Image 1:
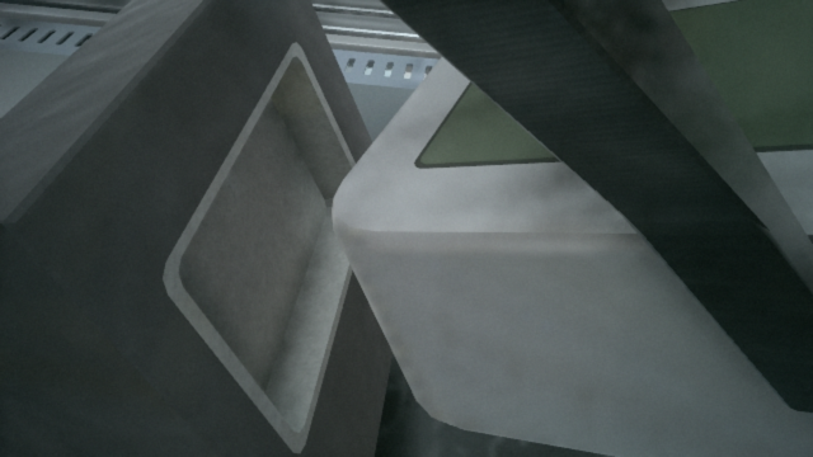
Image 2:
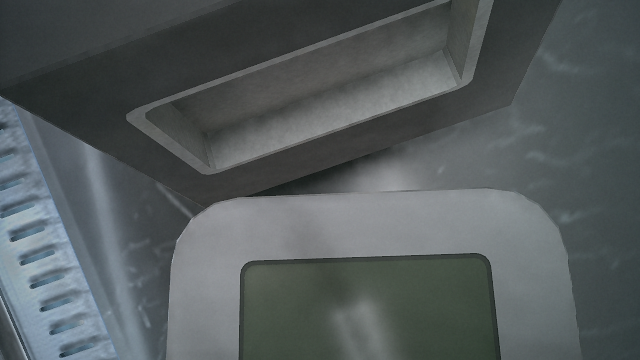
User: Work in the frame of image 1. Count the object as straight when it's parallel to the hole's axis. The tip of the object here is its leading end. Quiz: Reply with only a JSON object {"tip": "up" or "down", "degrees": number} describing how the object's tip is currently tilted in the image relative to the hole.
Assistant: {"tip": "up", "degrees": 8.4}
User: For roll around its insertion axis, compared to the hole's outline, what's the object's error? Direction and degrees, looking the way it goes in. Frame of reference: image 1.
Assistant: Clockwise 3.7°
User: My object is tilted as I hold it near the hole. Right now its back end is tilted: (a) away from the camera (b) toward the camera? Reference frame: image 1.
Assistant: b
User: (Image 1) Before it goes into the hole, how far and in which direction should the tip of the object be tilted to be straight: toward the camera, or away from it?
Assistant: 13.5° toward the camera
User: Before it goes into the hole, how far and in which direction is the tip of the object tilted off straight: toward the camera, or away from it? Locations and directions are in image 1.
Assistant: 13.5° away from the camera
